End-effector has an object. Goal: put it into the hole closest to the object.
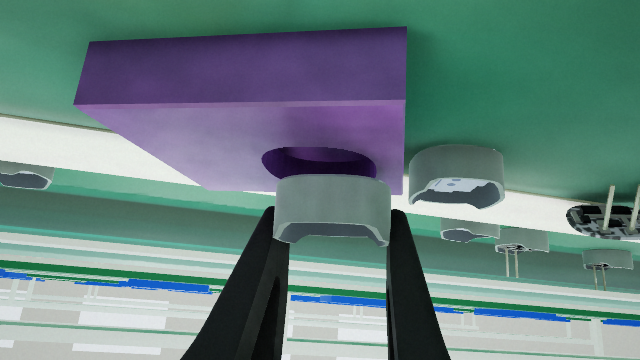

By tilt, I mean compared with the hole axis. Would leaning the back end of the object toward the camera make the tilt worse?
No
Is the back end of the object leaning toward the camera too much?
No
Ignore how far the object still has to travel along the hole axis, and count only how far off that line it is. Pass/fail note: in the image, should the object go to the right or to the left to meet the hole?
To the left
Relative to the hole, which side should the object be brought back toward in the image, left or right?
Left
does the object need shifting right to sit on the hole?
no
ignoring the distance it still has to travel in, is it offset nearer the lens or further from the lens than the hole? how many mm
nearer the lens, 2.0 mm
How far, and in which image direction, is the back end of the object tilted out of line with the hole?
2° to the right
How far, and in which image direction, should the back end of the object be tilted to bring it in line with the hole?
2° to the left
